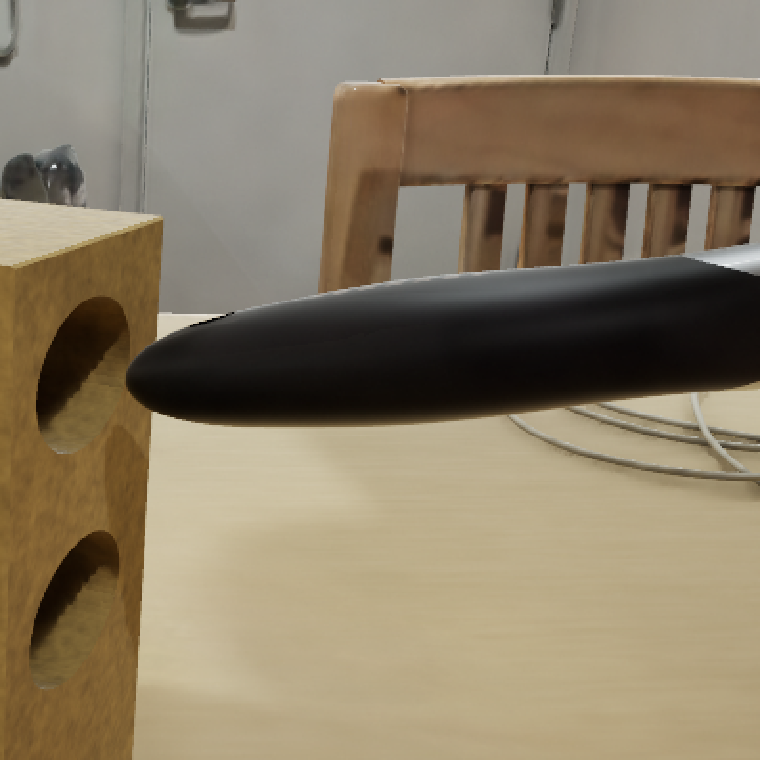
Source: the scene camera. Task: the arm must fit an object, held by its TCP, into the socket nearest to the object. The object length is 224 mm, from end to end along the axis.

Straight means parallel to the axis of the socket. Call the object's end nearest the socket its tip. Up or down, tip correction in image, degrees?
Up 14°
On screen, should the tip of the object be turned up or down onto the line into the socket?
up
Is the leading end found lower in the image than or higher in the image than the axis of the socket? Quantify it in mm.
Higher, 0.2 mm
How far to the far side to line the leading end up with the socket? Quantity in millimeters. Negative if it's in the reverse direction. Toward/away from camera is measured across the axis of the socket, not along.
-3.7
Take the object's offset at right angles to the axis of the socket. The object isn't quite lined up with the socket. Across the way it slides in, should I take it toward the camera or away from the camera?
toward
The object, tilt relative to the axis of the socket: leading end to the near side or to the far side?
Far side
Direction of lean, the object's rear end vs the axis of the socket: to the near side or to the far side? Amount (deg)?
Near side, 4°
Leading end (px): (129, 379)
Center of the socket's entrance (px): (87, 373)
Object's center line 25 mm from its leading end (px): (291, 362)
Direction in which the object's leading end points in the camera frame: [-0.92, 0.09, 0.38]
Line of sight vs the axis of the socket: 68°
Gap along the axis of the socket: 5.4 mm
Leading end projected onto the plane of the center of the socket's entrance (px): (96, 373)
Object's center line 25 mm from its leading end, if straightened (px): (292, 404)
